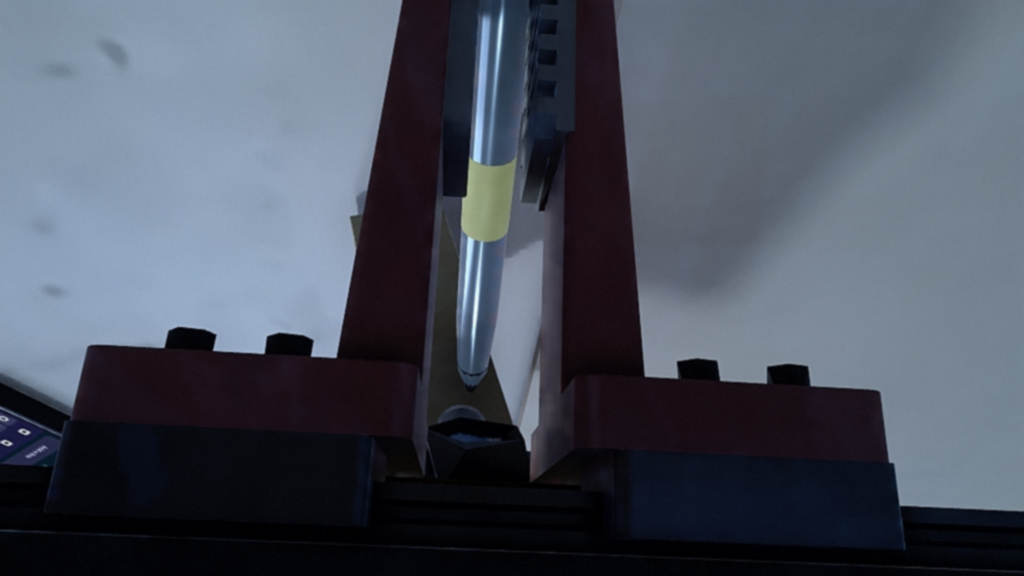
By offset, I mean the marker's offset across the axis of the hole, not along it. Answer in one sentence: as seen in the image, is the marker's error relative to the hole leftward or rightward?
Its error is rightward.
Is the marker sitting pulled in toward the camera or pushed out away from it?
Pushed out away from the camera, 8 mm.
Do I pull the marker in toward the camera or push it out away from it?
Pull it in toward the camera, 8 mm.
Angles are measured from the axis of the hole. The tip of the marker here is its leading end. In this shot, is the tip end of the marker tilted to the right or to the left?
It's tilted to the left.
